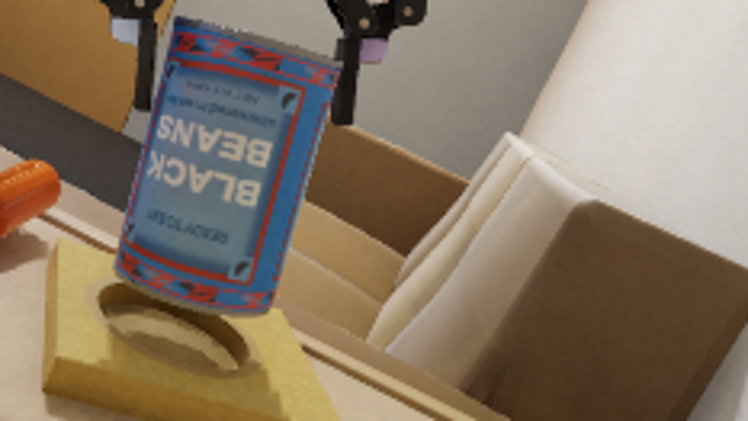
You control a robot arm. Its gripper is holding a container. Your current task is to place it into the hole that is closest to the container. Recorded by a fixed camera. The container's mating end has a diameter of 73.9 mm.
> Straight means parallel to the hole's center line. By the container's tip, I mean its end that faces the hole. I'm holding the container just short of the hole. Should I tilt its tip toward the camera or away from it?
Away from the camera.
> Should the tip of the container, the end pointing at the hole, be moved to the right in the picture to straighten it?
No
